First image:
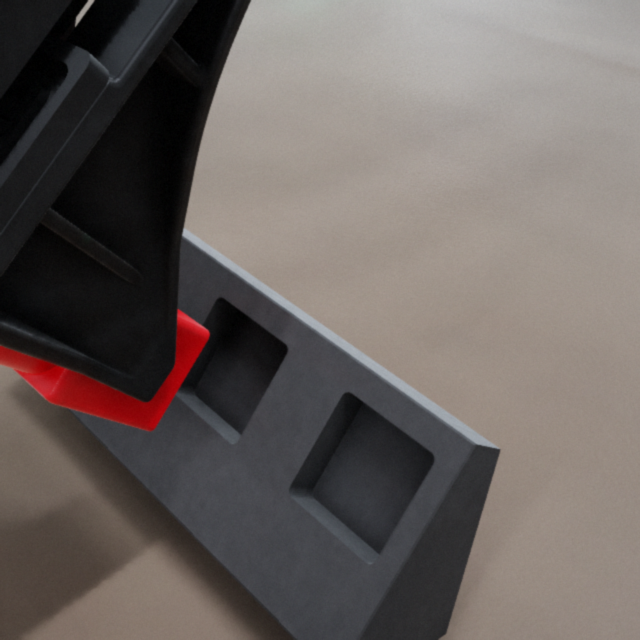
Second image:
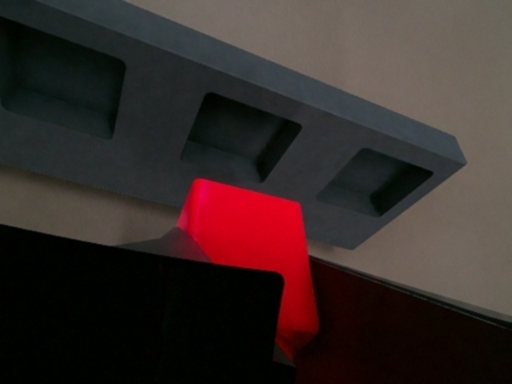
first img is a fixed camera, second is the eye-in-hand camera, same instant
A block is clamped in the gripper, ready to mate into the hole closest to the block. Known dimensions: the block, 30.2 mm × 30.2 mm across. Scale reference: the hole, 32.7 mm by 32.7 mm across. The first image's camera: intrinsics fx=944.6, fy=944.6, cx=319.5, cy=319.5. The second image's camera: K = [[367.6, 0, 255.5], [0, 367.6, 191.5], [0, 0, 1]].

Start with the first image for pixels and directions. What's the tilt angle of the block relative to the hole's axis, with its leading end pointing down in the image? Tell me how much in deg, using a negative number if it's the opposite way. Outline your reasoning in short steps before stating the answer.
Leading end at (148, 357)
10 mm back along its center line: (122, 347)
If it were straight, that would be at (120, 350)
The difference has a component of 3.8 px up in the image
At about 3.92 px/mm, that's 3.8 / 3.92 = 1.0 mm
Its rear end leans asin(1.0 / 10) = 6° that way, so its leading end points down in the image
Final answer: 6
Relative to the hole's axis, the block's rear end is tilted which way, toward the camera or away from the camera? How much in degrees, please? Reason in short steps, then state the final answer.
If it were straight, the block would be seen about 46° from end-on
It's seen about 44° from end-on
Its rear end leans 46 - 44 = 2° toward the camera, so its leading end points away from the camera
Final answer: 2 deg toward
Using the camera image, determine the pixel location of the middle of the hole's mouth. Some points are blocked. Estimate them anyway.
(226, 368)
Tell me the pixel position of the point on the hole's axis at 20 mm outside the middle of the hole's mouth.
(179, 357)
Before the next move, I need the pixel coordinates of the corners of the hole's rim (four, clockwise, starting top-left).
(219, 294), (290, 347), (234, 447), (168, 388)
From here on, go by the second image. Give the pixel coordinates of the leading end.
(232, 224)
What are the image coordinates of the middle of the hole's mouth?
(238, 143)
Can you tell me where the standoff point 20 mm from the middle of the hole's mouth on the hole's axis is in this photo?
(235, 190)
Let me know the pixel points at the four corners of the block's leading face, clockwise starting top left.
(194, 176), (302, 202), (261, 261), (169, 243)
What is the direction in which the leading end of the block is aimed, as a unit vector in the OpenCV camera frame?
[-0.04, -0.72, 0.69]
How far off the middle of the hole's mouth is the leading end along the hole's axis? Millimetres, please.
31.3 mm
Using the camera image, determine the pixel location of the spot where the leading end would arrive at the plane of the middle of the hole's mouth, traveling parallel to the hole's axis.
(236, 147)
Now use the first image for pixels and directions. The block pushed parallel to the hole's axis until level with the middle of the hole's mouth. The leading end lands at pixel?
(224, 374)
